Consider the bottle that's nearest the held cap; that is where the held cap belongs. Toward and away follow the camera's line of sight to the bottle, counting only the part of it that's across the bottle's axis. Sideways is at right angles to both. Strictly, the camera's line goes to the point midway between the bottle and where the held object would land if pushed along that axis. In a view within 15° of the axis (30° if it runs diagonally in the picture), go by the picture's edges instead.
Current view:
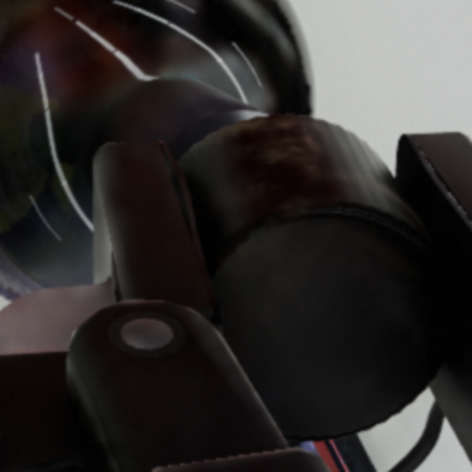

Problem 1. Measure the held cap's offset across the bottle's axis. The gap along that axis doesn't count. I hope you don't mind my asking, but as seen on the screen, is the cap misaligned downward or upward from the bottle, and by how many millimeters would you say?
Upward, 1 mm
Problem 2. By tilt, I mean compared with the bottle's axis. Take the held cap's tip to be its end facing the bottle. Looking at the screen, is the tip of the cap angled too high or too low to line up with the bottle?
Too high
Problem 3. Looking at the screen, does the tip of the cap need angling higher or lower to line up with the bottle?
Lower
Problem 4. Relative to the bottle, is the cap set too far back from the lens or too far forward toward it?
Too far forward toward the lens, 1 mm.
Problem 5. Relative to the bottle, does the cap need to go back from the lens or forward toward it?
Back from the lens, 1 mm.
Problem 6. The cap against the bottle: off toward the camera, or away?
toward the camera
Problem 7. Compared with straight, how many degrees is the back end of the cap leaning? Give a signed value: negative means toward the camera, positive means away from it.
-7°
